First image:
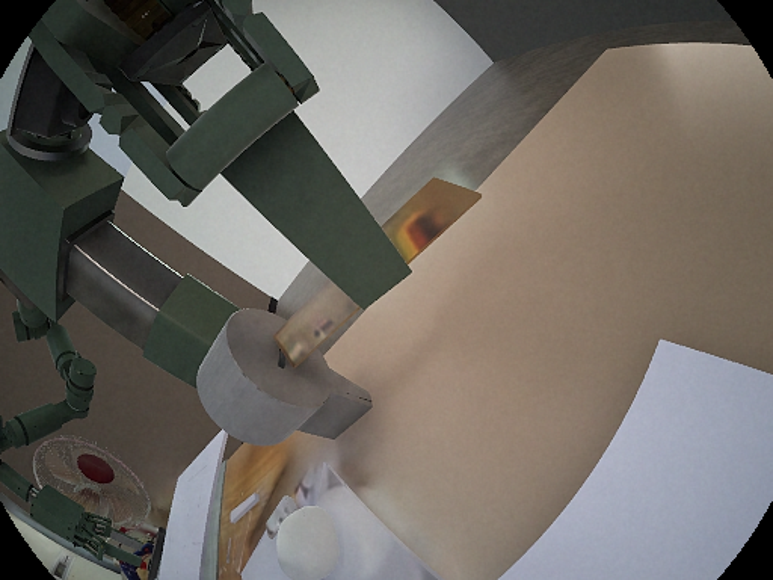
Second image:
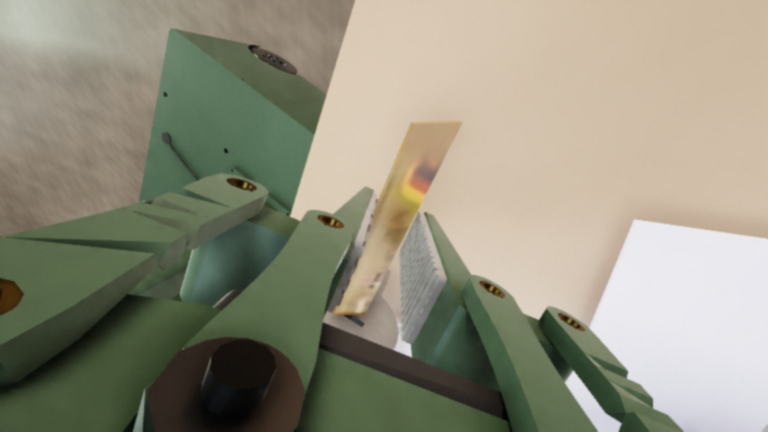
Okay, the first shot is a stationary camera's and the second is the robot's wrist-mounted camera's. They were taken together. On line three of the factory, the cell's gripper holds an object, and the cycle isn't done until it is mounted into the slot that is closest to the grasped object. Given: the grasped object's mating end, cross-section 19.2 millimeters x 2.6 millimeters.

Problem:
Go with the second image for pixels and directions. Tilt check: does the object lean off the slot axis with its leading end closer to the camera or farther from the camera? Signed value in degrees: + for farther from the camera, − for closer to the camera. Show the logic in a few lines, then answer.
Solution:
If it were straight, the object would be seen about 45° from end-on
It's seen about 51° from end-on
Its back end leans 51 - 45 = 6° farther from the camera, so its leading end points closer to the camera
Answer: -6
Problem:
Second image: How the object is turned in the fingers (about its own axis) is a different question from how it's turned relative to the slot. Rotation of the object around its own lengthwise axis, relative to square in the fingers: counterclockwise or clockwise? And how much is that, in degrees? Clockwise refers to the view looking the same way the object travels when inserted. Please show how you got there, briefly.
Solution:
Across its leading end, its midline runs from [330, 313] to [363, 314]
Square in the fingers, that would run from [330, 307] to [363, 320]
So it's rolled about 26° counterclockwise
Answer: 26° counterclockwise
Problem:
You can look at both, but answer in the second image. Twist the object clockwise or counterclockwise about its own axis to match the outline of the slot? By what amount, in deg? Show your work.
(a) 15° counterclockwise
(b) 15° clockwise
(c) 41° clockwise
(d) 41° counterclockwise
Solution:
Across its leading end, its midline runs from [330, 313] to [363, 314]
Matched to the slot, that would run from [332, 304] to [362, 323]
So it's rolled about 41° counterclockwise
Answer: c
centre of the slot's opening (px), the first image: [282, 353]
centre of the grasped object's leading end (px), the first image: [283, 352]
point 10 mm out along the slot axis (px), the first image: [294, 339]
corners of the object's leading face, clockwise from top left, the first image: [272, 336], [275, 336], [295, 368], [291, 369]
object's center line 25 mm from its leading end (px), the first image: [318, 317]
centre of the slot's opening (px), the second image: [347, 315]
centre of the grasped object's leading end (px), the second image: [347, 313]
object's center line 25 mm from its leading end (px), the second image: [364, 277]
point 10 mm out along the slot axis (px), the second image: [353, 302]
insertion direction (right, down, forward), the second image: [-0.38, 0.80, 0.46]
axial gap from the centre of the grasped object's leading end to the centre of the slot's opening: 0.7 mm
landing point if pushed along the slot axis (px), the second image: [347, 314]
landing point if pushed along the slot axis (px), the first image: [282, 353]
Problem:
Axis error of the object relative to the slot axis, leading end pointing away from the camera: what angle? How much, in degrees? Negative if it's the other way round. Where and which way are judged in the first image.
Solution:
-4
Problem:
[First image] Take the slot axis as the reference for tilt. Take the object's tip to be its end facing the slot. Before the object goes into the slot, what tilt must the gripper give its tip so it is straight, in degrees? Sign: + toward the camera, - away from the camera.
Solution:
-4°
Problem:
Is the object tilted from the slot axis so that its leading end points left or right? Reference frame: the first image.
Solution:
left
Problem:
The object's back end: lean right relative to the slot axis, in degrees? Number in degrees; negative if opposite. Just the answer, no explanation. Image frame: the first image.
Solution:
5
